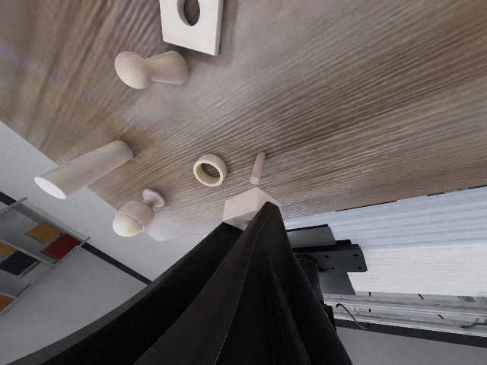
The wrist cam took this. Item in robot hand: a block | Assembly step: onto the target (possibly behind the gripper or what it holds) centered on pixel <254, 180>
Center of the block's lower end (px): [253, 202]
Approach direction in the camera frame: [0.22, -0.61, 0.76]
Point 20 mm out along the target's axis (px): [250, 195]
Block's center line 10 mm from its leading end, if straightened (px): [250, 213]
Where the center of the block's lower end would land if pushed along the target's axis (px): [259, 176]
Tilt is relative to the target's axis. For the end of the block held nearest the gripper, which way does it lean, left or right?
right
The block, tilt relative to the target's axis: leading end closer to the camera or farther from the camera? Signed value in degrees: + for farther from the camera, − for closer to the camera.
-14
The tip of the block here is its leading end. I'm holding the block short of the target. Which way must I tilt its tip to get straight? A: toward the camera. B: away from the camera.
B
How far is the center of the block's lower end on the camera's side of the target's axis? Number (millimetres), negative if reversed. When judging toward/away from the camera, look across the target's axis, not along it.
6
